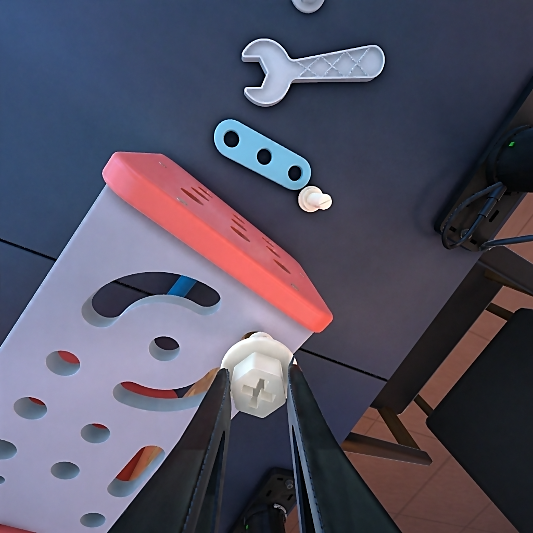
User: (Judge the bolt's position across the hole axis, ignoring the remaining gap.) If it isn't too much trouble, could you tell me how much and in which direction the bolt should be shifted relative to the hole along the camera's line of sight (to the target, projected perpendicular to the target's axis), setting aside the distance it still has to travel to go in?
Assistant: 4 mm away from the camera

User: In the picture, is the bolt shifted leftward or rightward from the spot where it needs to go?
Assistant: It's shifted rightward.

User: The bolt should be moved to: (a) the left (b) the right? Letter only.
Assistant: a

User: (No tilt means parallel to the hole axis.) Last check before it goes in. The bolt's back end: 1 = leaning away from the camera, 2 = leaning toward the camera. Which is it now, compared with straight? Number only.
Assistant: 2

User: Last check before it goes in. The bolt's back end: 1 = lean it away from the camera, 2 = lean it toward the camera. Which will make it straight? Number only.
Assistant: 1

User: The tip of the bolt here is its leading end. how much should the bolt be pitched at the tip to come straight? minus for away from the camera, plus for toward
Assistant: +7°

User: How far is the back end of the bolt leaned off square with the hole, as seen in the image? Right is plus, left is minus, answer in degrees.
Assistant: -6°

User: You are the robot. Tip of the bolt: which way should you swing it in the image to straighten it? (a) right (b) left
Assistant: b
